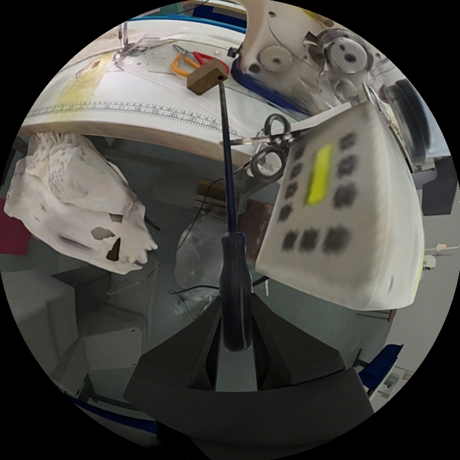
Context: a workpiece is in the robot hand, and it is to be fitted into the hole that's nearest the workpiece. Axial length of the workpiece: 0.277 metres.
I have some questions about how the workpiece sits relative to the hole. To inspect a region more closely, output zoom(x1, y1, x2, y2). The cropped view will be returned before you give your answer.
zoom(170, 50, 270, 150)
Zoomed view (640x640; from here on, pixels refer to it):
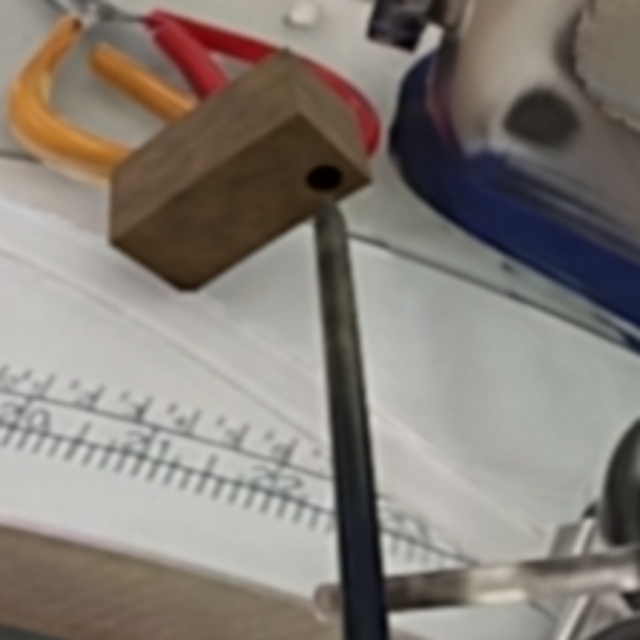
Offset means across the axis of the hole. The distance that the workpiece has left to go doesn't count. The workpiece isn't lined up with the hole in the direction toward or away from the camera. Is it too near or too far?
Too far
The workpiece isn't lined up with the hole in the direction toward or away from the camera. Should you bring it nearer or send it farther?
Nearer
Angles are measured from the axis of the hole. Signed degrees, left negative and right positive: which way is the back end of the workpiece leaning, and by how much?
-3°
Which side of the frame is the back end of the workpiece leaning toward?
Left
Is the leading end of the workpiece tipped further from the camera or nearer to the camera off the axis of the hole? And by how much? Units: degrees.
Further, 6°
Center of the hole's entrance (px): (324, 178)
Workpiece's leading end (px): (327, 198)
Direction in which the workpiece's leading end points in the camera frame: [-0.06, -0.99, 0.15]
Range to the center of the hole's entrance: 23.1 cm
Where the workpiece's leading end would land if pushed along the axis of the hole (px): (326, 191)
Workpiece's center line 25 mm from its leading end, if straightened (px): (341, 266)
